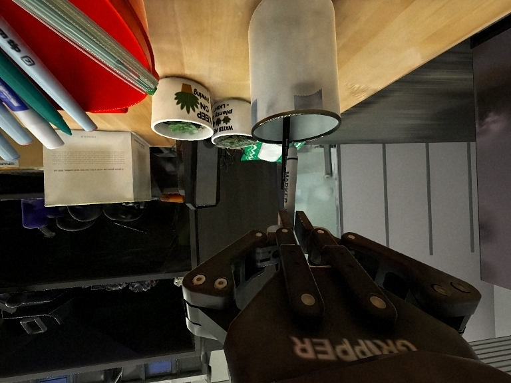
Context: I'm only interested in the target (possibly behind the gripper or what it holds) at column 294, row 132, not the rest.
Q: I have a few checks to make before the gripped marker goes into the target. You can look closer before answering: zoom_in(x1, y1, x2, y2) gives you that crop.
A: zoom_in(210, 30, 380, 200)
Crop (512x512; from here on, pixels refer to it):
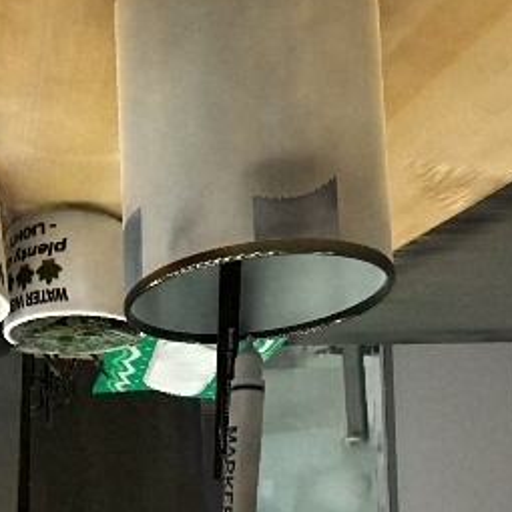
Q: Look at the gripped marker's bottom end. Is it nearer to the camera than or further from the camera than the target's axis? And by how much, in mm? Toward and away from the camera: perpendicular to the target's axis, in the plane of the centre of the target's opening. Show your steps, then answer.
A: Leading end at [249, 335], target at [252, 308]
Gap along the axis ≈ 2.9 mm
Pushed straight in, it lands at [249, 326]
Its miss has a component of 17.4 px further from the camera
Scale that way ≈ 1.02 px/mm
Offset = 17.4 / 1.02 = 17.1 mm
So: Further, 17.1 mm
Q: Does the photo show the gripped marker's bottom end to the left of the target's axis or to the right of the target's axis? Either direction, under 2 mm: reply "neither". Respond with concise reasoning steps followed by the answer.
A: Leading end at [249, 335], target at [252, 308]
Gap along the axis ≈ 2.9 mm
Pushed straight in, it lands at [249, 326]
Its miss has a component of 4.4 px to the left
Scale that way ≈ 3.4 px/mm
Offset = 4.4 / 3.4 = 1.3 mm
So: neither
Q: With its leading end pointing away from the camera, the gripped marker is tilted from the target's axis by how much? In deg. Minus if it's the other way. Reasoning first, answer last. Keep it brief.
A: If it were straight, the gripped marker would be seen about 74° from end-on
It's seen about 73° from end-on
Its back end leans 74 - 73 = 1° nearer to the camera, so its leading end points further from the camera
So: 1
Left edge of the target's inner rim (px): [133, 322]
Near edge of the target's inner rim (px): [250, 256]
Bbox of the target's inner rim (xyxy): [132, 253, 386, 343]
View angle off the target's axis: 72 deg
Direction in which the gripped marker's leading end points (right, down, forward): [0.05, -1.00, 0.02]
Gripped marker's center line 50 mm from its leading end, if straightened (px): [257, 491]
